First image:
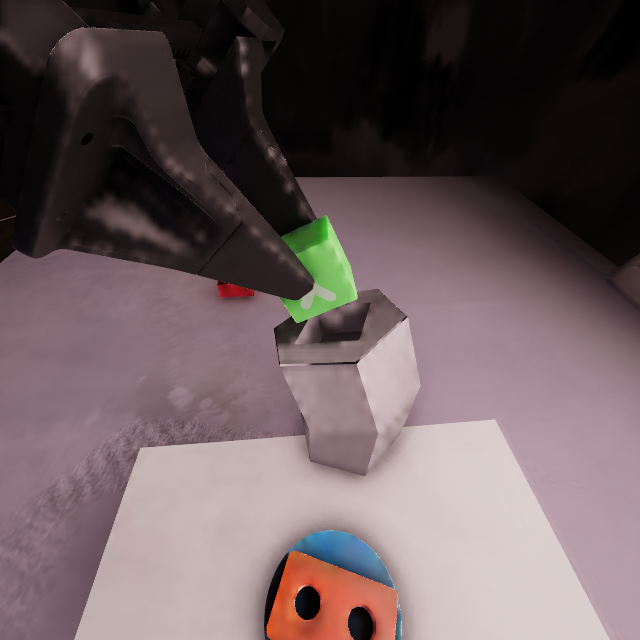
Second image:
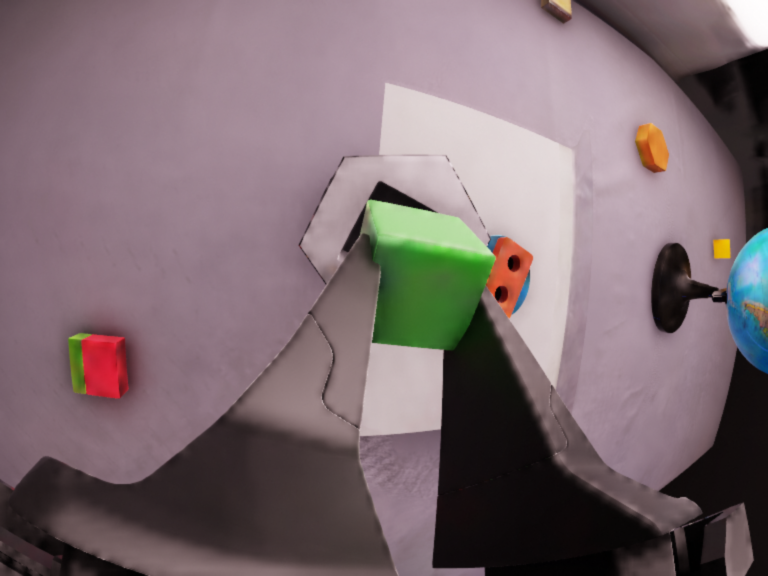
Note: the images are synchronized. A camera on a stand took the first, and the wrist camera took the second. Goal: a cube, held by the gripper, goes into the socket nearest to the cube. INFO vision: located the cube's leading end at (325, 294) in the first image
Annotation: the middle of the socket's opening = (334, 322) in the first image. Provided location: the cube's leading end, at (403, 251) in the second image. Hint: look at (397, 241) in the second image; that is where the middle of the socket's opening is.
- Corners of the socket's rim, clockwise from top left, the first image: (314, 308), (371, 302), (359, 340), (294, 344)
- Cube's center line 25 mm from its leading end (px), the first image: (298, 245)
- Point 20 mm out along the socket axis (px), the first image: (321, 283)
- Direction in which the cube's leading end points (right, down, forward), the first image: [0.43, 0.72, 0.54]
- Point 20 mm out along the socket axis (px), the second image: (403, 257)
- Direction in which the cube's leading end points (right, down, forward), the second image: [-0.12, -0.49, 0.86]
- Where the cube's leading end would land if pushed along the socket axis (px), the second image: (398, 240)
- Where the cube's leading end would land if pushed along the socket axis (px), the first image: (334, 322)
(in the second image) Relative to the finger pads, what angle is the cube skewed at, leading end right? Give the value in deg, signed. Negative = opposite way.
0
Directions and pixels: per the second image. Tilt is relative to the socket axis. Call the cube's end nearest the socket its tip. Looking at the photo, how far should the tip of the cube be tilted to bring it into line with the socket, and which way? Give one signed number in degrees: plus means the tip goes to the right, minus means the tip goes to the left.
4°
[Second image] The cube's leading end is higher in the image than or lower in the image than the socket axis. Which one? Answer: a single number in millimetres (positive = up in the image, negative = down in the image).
0.3
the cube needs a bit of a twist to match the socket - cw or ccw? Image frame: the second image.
cw
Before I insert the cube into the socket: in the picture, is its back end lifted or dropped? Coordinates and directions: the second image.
Dropped
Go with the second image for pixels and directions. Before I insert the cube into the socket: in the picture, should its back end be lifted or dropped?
Lifted
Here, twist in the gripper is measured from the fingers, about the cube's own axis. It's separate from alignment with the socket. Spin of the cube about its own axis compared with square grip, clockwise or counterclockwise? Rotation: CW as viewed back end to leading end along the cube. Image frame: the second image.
Counterclockwise
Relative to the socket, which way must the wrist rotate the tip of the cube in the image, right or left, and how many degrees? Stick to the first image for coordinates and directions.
Left, 9 degrees
